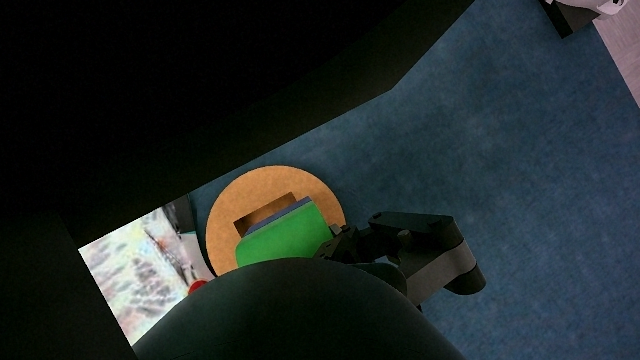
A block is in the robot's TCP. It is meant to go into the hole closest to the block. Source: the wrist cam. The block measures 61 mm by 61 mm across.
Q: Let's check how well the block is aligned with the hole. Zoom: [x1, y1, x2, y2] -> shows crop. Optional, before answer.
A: [150, 140, 350, 340]
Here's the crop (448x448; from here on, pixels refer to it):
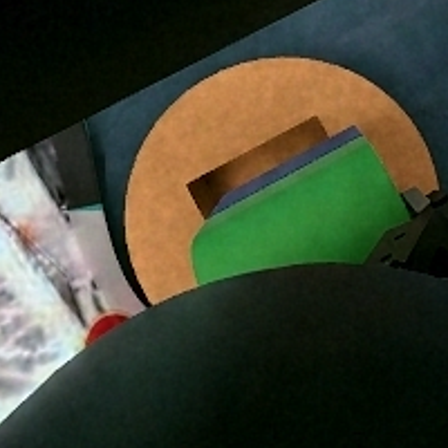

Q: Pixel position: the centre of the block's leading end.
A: x=324, y=221

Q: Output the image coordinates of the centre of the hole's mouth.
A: x=286, y=213

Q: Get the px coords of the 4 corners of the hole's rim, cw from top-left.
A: x=185, y=184, x=316, y=114, x=384, y=241, x=255, y=313

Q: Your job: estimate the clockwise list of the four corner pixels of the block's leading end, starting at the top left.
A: x=223, y=194, x=354, y=123, x=420, y=248, x=294, y=320

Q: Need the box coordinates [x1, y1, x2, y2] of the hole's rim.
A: [185, 114, 384, 313]

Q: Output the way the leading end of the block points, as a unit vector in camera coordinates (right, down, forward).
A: [-0.13, -0.03, 0.99]

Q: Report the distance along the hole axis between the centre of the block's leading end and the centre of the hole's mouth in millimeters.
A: Can't tell exactly when looking along the axis: probably 0 to 17 mm. A side view would settle it.

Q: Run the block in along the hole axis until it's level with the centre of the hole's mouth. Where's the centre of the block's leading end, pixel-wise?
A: x=325, y=215

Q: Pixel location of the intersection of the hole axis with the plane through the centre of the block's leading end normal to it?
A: x=283, y=219

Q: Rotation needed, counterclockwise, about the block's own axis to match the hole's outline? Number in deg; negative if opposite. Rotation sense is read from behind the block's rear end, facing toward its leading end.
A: 0.0

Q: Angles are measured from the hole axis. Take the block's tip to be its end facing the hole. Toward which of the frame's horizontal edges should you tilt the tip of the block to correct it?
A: Toward the bottom edge
